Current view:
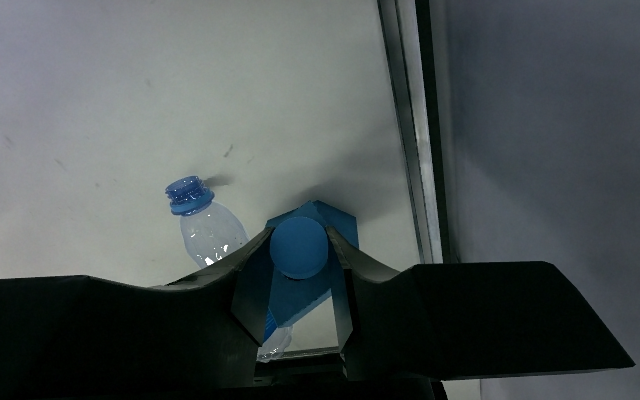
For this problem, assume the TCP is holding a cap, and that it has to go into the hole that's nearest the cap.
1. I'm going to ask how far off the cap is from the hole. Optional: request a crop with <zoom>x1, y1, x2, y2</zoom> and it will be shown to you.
<zoom>250, 190, 390, 330</zoom>
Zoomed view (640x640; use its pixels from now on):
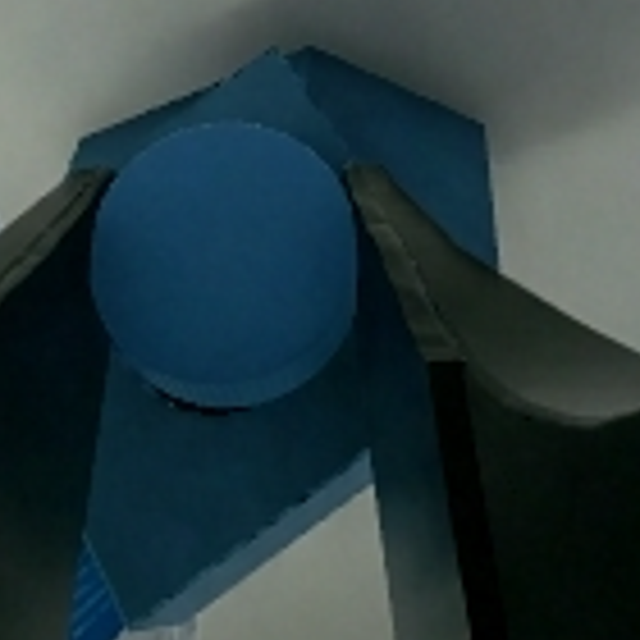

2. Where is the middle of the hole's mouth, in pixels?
[221, 284]

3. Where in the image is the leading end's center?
[232, 274]

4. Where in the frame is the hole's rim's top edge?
[226, 167]

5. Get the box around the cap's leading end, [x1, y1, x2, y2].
[103, 156, 360, 407]

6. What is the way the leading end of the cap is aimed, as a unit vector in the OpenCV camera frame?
[0.03, 0.49, 0.87]

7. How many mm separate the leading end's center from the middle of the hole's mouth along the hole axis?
22 mm

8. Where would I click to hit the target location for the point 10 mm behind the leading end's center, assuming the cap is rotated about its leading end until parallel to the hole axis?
[208, 254]

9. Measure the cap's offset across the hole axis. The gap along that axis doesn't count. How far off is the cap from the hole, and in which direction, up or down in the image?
4 mm down

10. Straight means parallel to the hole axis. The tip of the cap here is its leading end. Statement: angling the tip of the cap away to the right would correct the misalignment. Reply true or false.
true

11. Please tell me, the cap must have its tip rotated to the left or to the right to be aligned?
To the right.
